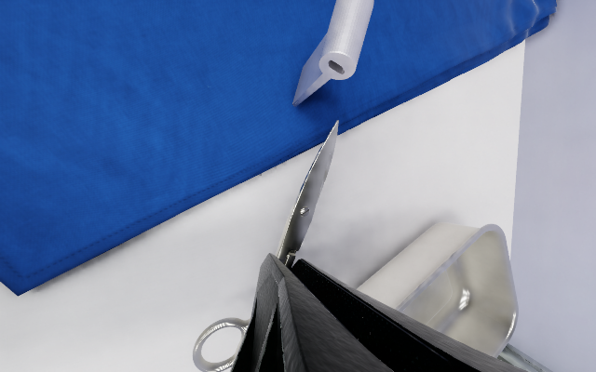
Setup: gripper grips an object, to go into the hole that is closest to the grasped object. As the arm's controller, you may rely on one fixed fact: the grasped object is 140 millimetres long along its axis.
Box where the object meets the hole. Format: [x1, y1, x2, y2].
[270, 60, 430, 220]
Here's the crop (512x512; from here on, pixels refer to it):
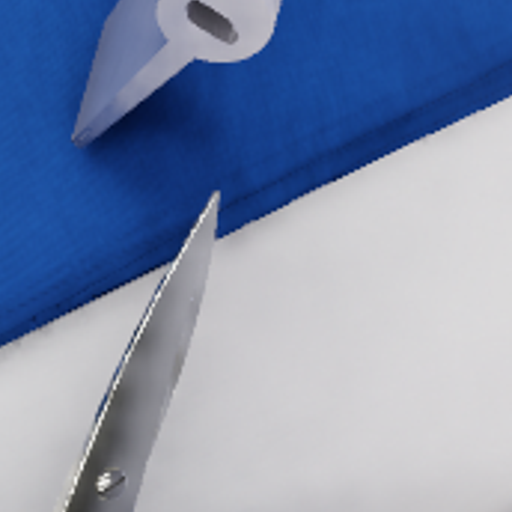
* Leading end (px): (217, 192)
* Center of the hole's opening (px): (212, 22)
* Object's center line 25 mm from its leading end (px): (157, 347)
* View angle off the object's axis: 70 deg
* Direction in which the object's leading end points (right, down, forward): [0.35, -0.93, -0.07]
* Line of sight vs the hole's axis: 54 deg
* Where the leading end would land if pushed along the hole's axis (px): (259, 41)
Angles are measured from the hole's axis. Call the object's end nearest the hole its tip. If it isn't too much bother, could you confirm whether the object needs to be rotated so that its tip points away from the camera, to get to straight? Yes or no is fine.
Yes
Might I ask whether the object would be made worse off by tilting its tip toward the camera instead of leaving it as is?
Yes
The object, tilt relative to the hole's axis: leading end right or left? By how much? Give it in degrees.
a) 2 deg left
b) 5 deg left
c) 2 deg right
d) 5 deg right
d
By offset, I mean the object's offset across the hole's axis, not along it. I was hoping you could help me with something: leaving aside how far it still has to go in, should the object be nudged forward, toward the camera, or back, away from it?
forward
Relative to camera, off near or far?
Far
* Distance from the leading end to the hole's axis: 7.7 mm
